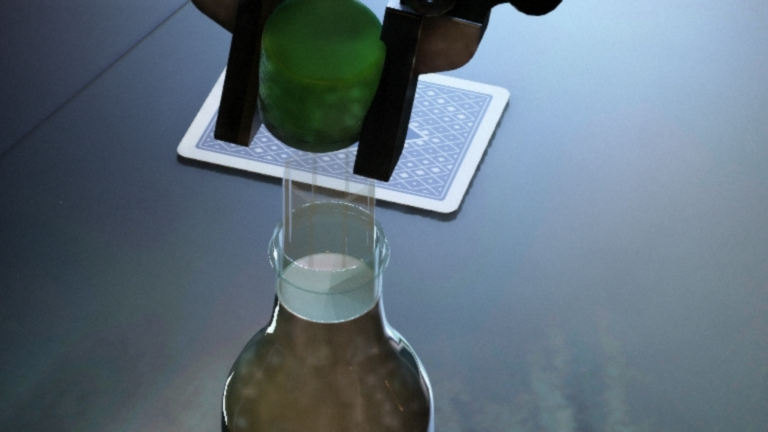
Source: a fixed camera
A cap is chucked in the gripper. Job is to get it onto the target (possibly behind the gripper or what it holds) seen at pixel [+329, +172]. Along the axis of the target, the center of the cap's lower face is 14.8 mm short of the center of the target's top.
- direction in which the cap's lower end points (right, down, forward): [-0.09, 0.56, 0.82]
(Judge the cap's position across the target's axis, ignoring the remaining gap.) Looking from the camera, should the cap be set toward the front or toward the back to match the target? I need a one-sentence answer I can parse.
It should be set toward the front.
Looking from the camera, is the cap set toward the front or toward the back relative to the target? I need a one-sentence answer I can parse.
It is set toward the back.
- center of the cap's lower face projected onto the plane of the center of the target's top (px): x=317, y=160
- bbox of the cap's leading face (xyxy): [256, 56, 376, 153]
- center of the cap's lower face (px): x=316, y=104
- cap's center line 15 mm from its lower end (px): x=322, y=60
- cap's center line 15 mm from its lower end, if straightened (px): x=316, y=46
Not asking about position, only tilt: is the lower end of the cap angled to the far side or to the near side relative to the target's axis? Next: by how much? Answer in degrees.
15° to the far side
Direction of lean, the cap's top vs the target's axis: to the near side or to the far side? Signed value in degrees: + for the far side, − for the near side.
-15
